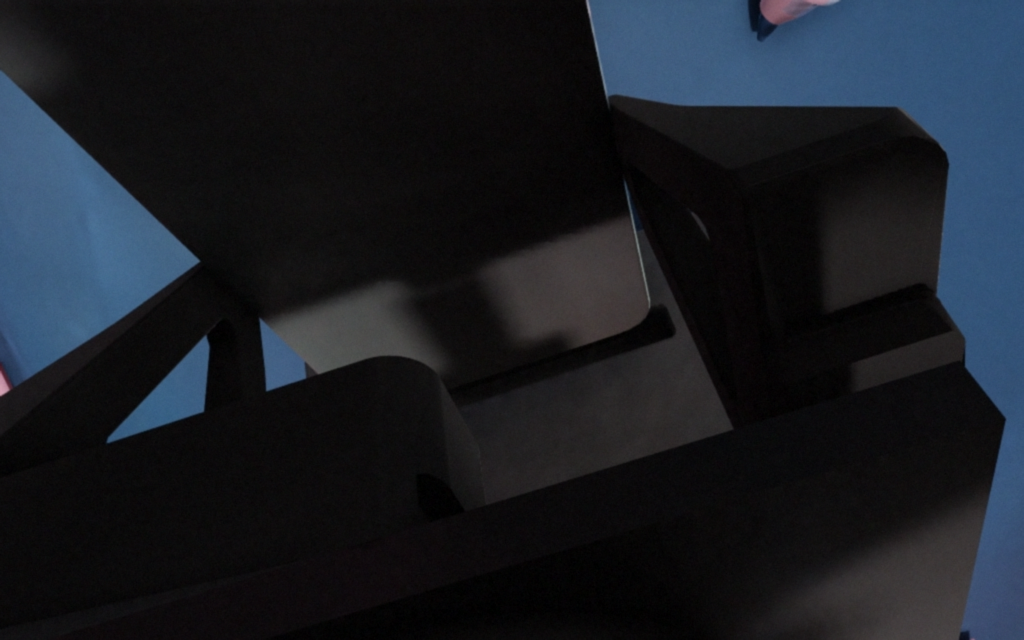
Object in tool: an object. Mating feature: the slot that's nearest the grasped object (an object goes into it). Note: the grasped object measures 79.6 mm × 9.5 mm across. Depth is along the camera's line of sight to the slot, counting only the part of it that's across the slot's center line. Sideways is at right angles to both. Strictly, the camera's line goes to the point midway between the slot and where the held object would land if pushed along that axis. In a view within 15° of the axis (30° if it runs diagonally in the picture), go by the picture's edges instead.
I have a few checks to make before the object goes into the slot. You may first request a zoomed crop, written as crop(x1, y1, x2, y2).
crop(240, 0, 850, 610)
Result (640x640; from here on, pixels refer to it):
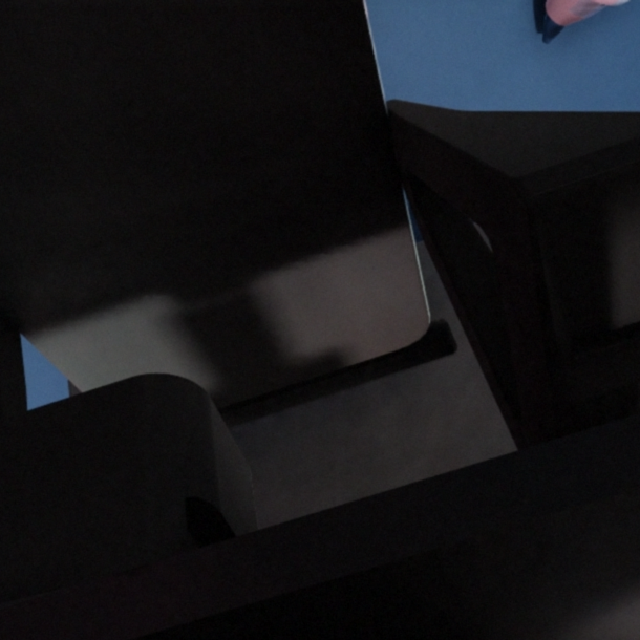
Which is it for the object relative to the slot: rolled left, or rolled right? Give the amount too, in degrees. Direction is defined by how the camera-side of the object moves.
Left, 1°
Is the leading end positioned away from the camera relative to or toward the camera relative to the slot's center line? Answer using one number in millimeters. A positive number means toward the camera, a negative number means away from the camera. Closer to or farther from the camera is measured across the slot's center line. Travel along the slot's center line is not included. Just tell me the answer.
0.4
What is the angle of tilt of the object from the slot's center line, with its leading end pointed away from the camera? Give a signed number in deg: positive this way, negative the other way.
1
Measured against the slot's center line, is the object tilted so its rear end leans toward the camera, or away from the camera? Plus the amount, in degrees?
Toward, 1°
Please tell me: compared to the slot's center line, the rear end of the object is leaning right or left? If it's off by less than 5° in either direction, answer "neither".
neither
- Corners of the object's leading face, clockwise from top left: x=138, y=403, x=409, y=313, x=420, y=345, x=142, y=435
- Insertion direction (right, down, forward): [0.25, 0.50, 0.83]
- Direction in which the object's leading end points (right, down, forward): [0.25, 0.49, 0.83]
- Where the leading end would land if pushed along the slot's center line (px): x=285, y=393
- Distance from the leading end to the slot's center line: 4.7 mm
